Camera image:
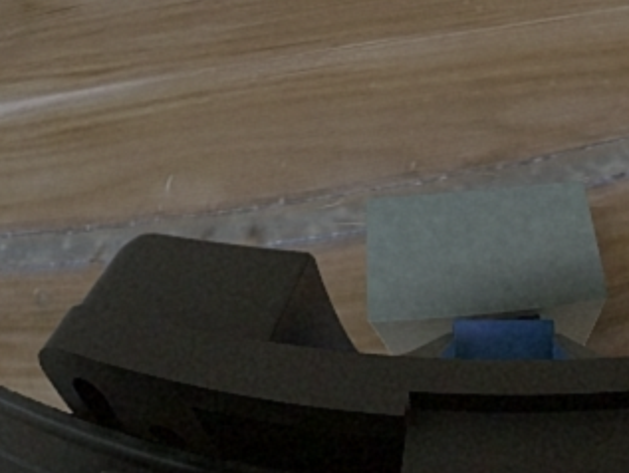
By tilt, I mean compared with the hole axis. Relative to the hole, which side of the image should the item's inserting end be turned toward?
Left

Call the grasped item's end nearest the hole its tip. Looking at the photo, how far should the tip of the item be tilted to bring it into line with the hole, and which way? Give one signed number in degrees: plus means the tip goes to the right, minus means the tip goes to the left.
-7°

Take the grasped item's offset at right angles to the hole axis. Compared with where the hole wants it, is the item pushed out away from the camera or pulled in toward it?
Pulled in

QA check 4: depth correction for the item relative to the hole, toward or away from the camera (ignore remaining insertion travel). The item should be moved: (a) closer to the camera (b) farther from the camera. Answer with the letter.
b
